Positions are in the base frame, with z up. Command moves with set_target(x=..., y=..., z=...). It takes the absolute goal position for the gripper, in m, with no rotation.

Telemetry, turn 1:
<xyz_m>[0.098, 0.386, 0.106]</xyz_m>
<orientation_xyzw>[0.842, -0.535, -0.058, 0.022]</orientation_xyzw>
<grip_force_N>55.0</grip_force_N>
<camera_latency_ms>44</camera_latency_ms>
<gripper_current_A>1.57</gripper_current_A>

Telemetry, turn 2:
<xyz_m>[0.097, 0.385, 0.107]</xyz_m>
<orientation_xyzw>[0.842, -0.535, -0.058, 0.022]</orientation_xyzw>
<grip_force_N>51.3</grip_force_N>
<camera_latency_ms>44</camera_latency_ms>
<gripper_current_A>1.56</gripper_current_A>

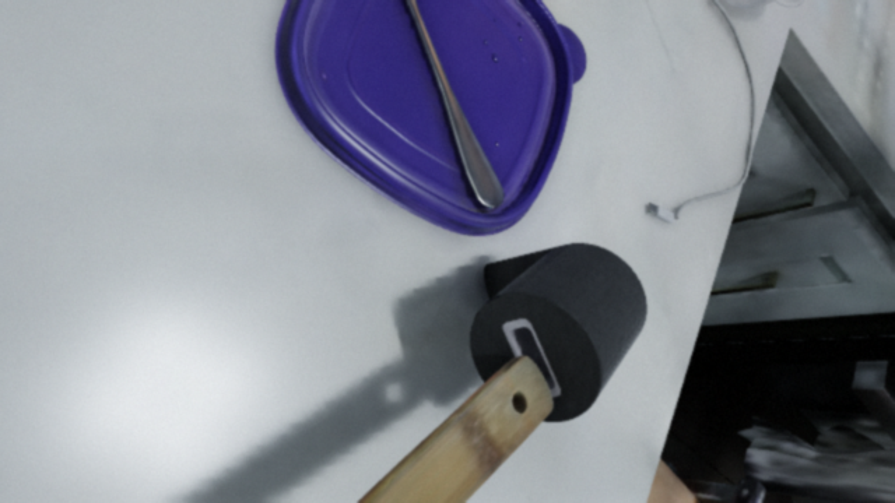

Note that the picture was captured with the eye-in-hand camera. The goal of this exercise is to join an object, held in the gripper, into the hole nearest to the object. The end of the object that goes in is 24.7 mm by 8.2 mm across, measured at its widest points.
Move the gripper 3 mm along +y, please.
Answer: set_target(x=0.097, y=0.388, z=0.107)
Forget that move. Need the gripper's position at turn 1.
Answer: [0.098, 0.386, 0.106]
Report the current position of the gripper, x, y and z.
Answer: [0.097, 0.385, 0.107]
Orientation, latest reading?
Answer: [0.842, -0.535, -0.058, 0.022]
